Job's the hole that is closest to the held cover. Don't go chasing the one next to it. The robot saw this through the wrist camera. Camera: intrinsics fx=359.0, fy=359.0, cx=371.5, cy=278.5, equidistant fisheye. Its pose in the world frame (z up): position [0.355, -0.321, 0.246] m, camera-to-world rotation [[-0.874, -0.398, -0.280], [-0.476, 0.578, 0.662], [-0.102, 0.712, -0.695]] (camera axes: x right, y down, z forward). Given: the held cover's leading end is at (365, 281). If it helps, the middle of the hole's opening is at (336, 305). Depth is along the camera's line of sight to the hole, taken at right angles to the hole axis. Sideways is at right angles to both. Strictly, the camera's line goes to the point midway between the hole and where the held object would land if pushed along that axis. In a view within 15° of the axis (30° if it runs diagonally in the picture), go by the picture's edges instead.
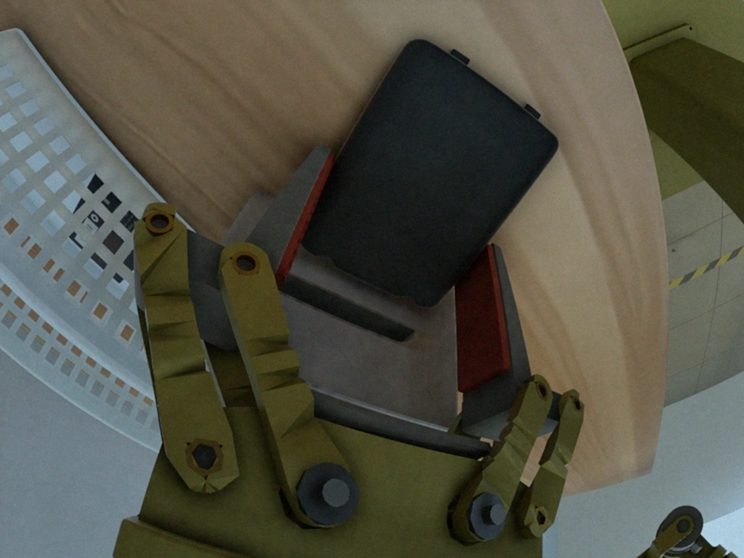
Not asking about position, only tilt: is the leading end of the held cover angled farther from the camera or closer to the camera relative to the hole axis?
Closer
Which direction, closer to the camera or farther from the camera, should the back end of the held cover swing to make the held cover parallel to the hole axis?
Closer
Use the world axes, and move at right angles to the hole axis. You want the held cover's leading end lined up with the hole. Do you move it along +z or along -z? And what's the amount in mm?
+z, 16 mm
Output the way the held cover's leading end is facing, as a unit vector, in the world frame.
[0.02, 0.97, 0.25]
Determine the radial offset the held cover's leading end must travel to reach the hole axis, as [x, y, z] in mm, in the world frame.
[9.1, 0.0, 15.9]
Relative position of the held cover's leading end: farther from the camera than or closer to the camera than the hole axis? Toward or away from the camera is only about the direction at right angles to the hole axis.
Farther
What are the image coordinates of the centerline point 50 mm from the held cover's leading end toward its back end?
(437, 175)
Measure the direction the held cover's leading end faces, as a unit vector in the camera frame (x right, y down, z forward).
[-0.50, 0.73, 0.46]
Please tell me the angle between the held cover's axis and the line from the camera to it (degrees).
62 deg
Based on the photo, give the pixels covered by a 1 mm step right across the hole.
2.8
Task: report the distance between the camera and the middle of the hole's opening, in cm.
13.1 cm
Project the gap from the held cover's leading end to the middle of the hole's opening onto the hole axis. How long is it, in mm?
2 mm
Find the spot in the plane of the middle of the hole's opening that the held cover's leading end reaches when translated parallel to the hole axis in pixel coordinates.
(363, 284)
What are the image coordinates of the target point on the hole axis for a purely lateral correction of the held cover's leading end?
(338, 303)
